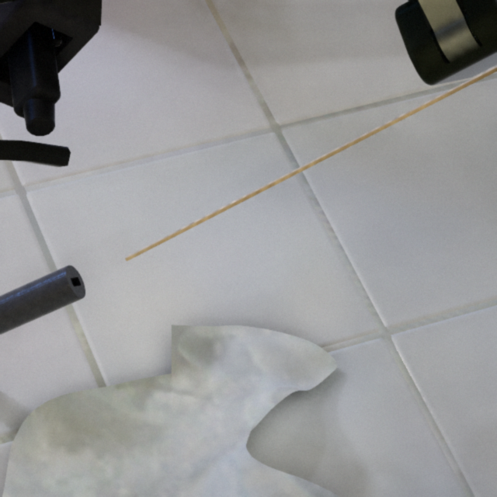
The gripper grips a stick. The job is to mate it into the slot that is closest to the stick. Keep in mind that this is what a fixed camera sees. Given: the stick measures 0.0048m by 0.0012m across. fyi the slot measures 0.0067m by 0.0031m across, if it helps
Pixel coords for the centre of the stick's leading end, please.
(127,258)
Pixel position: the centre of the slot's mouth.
(75,281)
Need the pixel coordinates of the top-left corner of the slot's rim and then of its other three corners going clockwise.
(70,278), (78,276), (81,285), (73,286)
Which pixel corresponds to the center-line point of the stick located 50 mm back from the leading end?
(251,194)
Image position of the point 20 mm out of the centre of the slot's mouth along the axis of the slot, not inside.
(125,259)
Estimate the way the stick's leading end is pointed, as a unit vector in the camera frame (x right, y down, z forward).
[-0.84, 0.42, 0.34]
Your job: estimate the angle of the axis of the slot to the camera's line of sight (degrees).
67 degrees
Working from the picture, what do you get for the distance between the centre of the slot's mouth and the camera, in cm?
69.5 cm
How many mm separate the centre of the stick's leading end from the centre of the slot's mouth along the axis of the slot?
24 mm
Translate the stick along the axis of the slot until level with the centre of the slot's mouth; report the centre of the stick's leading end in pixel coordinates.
(66,285)
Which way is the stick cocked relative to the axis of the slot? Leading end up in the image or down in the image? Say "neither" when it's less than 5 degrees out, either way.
neither
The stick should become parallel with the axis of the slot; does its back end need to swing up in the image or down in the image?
Down
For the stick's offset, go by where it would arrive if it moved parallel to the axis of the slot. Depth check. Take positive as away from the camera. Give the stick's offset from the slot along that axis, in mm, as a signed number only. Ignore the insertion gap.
-9
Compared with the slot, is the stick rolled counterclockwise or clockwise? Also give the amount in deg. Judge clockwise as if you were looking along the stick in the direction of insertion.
Can't tell exactly from this view: somewhere between 5 degrees counterclockwise and 38 degrees counterclockwise. A closer look or another angle would help.
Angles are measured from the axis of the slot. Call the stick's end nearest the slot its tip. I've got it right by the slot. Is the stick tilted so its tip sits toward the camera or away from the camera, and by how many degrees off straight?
Tip away from the camera, 2°
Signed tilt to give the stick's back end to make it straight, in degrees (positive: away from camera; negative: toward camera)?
+2°
